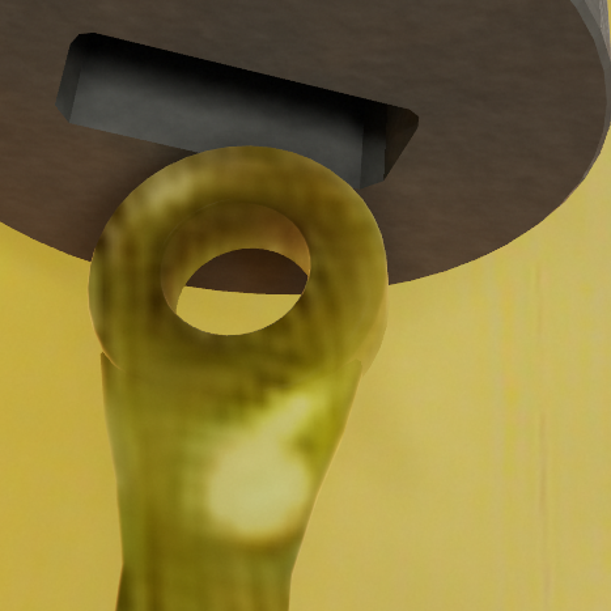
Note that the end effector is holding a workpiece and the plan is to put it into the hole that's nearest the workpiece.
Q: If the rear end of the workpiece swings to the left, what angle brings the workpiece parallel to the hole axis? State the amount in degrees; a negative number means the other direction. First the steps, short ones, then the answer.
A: Leading end at [254, 164]
30 mm back along its center line: [213, 525]
If it were straight, that would be at [211, 523]
The difference has a component of 2.4 px to the right
At about 14.48 px/mm, that's 2.4 / 14.48 = 0.2 mm
Its rear end leans asin(0.2 / 30) = 0° that way
So: 0
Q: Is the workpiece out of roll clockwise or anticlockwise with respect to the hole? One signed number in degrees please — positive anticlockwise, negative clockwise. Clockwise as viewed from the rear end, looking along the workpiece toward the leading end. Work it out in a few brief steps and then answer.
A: Across its leading end, its midline runs from [187, 163] to [322, 165]
Matched to the hole, that would run from [188, 149] to [319, 179]
So it's rolled about 22° anticlockwise
So: 22
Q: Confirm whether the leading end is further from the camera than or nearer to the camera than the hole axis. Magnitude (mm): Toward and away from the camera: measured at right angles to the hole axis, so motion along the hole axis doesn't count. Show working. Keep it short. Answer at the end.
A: Leading end at [254, 164], hole at [235, 116]
Gap along the axis ≈ 1.2 mm
Pushed straight in, it lands at [256, 153]
Its miss has a component of 33.9 px further from the camera
Scale that way ≈ 7.07 px/mm
Offset = 33.9 / 7.07 = 4.8 mm
So: further, 4.8 mm
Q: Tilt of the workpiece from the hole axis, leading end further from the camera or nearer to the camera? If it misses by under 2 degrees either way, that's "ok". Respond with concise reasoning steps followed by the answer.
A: If it were straight, the workpiece would be seen about 56° from end-on
It's seen about 57° from end-on
Its rear end leans 57 - 56 = 1° further from the camera, so its leading end points nearer to the camera
So: ok
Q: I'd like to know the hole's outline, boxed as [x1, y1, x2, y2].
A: [51, 27, 426, 193]
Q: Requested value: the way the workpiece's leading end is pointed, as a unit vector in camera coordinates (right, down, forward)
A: [0.06, -0.81, 0.58]
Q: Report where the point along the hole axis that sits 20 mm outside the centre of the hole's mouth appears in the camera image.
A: [205, 342]
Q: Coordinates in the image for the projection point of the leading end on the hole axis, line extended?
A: [234, 128]
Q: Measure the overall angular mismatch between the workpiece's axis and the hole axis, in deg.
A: 1 degree
